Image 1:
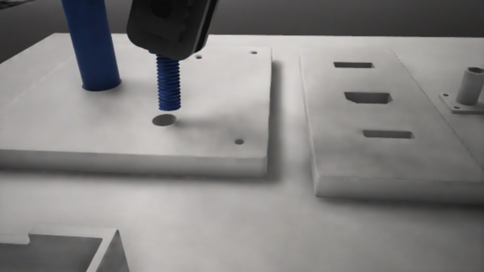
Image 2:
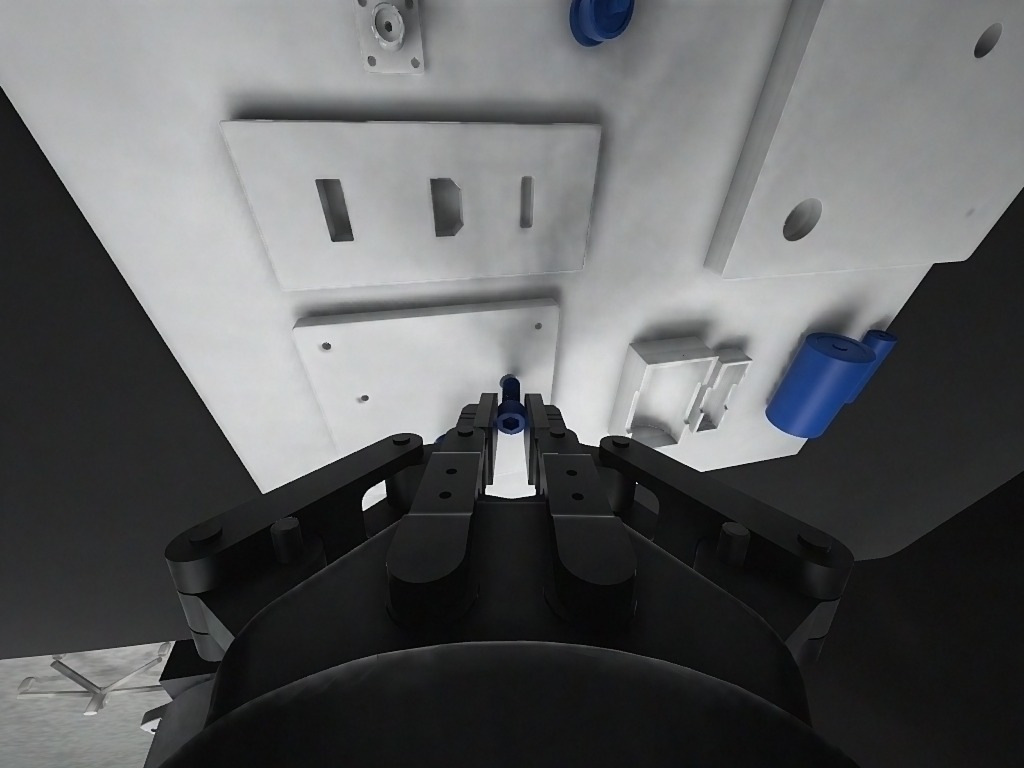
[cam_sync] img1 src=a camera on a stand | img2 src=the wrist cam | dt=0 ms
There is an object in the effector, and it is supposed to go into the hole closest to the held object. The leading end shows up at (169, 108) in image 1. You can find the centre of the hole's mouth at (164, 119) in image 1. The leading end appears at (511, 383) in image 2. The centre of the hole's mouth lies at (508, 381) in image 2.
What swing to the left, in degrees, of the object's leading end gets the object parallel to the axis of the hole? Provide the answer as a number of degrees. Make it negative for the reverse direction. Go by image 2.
12
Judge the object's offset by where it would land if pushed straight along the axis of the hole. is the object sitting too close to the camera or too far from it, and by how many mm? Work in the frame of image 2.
too close to the camera, 3 mm
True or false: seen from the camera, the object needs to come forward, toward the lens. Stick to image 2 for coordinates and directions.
False
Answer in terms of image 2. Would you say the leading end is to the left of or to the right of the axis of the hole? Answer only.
Right
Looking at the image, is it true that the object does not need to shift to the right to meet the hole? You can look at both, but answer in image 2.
Yes
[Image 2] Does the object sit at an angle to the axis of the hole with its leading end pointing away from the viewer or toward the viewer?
Away
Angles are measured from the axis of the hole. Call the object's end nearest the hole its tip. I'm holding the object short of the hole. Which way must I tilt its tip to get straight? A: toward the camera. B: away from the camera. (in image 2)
A
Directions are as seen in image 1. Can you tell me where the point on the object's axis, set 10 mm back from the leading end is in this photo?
(168, 81)
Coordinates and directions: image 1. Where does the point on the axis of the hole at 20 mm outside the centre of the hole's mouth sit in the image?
(157, 70)
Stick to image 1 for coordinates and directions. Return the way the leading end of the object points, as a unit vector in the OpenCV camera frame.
[-0.02, 0.94, 0.33]
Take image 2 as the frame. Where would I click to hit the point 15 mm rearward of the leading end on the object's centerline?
(511, 403)
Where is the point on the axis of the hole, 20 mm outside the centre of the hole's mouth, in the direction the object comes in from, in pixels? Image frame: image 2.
(518, 408)
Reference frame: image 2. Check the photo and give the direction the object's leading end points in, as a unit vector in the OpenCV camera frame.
[0.00, -0.60, 0.80]
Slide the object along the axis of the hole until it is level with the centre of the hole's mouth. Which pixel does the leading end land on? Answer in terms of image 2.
(509, 377)
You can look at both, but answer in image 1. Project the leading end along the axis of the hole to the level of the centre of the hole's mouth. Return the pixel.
(171, 120)
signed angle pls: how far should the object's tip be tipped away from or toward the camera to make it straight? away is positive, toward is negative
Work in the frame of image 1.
+12°
